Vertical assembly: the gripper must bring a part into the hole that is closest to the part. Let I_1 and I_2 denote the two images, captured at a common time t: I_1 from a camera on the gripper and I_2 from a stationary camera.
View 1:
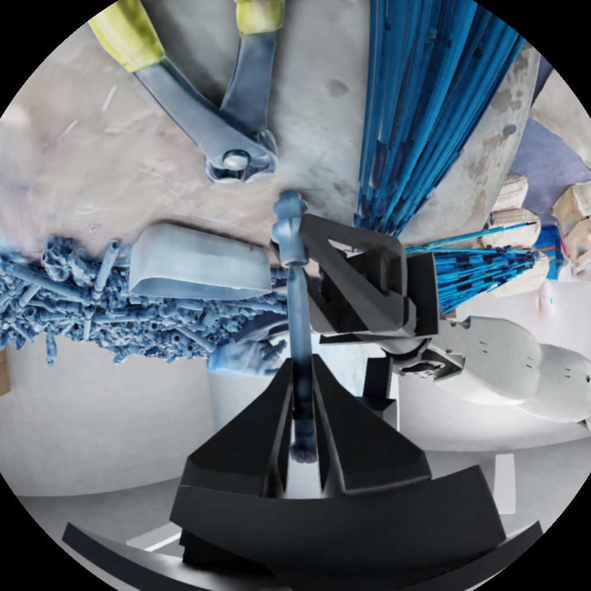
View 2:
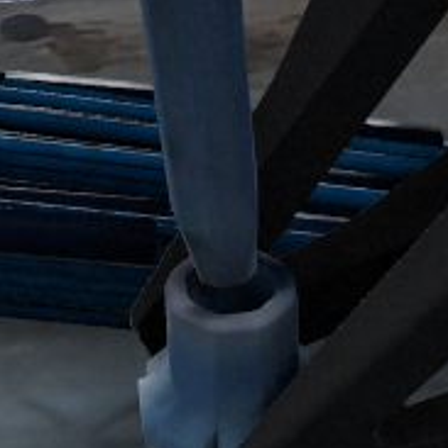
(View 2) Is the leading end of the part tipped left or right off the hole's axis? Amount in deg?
Right, 3.9°
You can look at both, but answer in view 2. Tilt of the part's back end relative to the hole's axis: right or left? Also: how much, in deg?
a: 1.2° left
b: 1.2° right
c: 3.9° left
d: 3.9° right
c
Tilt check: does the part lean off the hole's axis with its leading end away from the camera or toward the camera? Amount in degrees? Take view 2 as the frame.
Away, 0.3°
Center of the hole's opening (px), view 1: [295, 264]
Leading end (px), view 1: [295, 267]
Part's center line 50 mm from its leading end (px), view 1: [302, 365]
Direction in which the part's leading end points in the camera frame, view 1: [-0.07, -0.97, 0.21]
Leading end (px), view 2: [226, 268]
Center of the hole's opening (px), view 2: [231, 284]
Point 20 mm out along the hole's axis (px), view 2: [227, 131]
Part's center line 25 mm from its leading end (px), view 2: [203, 71]
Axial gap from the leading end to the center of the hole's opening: 2 mm
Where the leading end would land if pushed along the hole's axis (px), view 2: [227, 284]
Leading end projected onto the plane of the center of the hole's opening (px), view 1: [295, 263]
